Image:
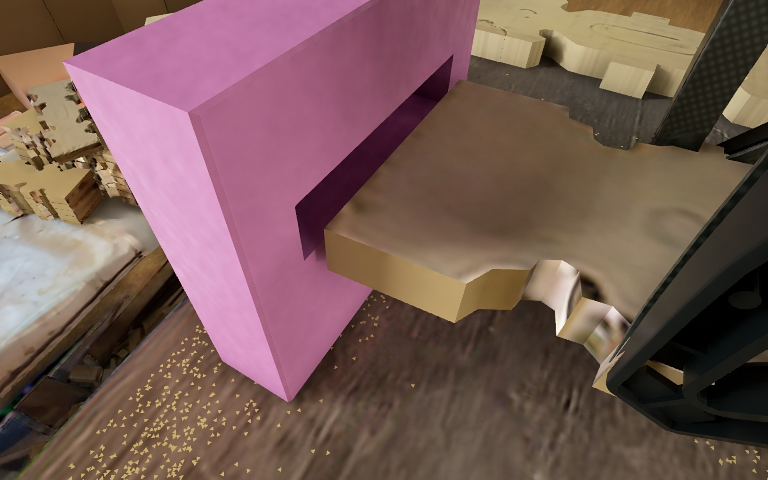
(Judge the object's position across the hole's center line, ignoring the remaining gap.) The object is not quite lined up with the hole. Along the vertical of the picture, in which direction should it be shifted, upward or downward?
Upward
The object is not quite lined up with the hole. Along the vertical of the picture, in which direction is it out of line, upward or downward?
Downward
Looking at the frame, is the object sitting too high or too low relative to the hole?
Too low
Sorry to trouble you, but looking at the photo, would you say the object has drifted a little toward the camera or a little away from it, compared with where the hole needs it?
away
